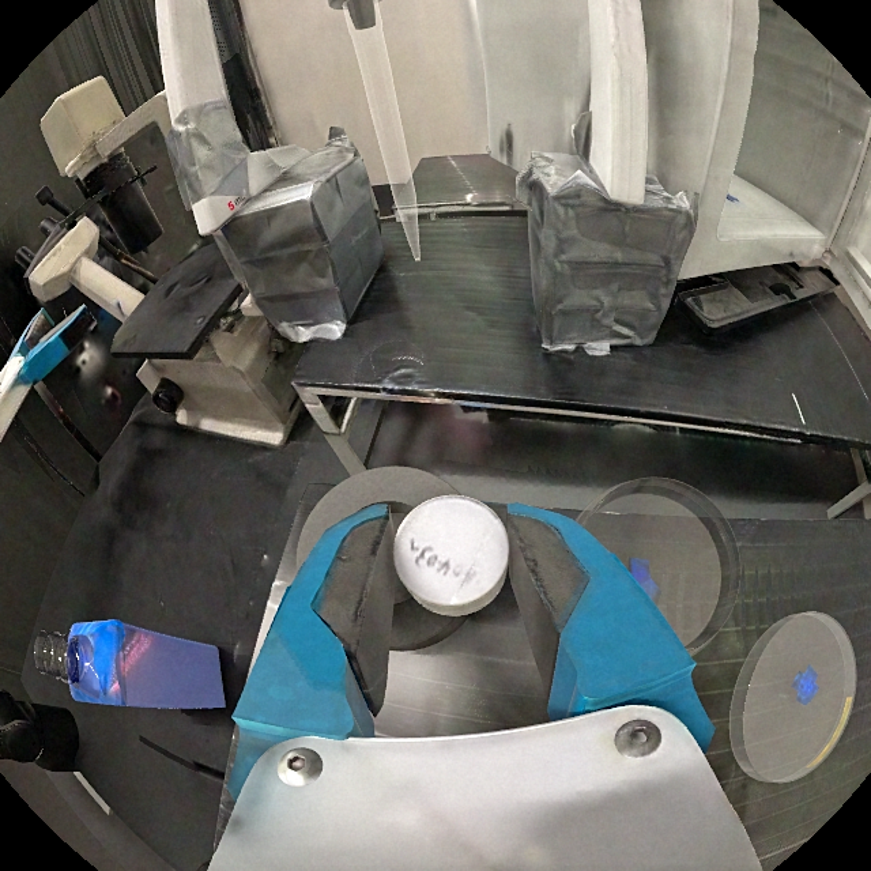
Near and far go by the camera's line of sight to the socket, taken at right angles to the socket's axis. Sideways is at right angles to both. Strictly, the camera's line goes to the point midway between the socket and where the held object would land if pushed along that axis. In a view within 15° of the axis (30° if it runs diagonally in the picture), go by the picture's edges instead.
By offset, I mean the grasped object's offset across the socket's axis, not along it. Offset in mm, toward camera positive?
22.3 mm

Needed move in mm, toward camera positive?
-22.3 mm

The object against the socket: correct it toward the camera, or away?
away

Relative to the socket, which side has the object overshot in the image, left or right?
Right
